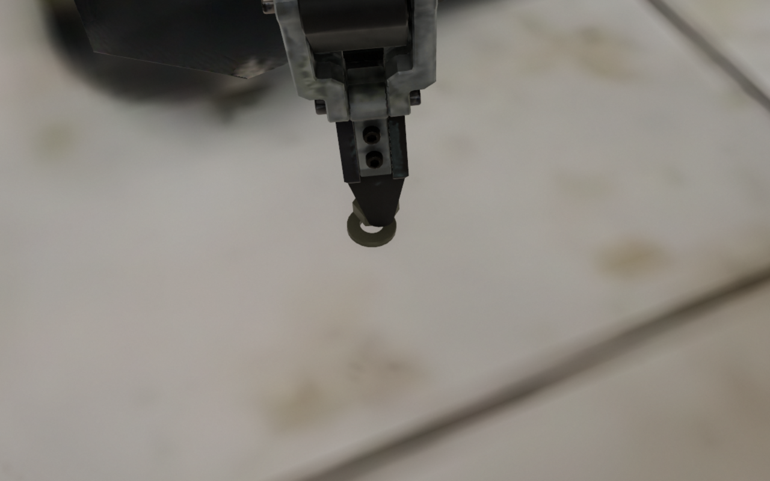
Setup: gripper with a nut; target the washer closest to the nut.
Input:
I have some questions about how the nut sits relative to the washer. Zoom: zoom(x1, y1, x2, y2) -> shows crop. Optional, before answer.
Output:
zoom(310, 150, 430, 270)
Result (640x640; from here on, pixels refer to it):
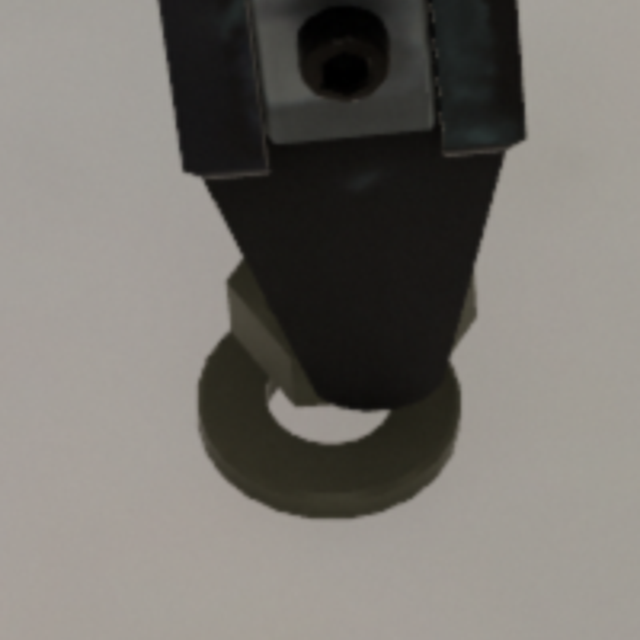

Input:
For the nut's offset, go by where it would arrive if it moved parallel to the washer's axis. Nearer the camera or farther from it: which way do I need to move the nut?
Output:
Nearer the camera.

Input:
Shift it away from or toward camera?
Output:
Toward

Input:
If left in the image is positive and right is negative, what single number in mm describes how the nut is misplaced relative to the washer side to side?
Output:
-1.5 mm

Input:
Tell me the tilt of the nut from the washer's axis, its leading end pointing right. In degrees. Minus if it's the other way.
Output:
4.8

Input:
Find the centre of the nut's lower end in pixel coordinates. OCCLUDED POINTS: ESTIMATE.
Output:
[354, 332]

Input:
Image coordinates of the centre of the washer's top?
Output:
[329, 393]

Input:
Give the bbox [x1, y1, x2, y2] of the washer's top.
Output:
[197, 293, 461, 498]

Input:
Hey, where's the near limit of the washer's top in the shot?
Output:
[324, 498]

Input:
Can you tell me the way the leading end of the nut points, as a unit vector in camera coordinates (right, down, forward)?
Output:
[0.05, 0.65, 0.76]

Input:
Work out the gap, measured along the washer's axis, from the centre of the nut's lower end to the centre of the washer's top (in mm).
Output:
3.0 mm

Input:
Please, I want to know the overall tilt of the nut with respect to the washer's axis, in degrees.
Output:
5.3 degrees
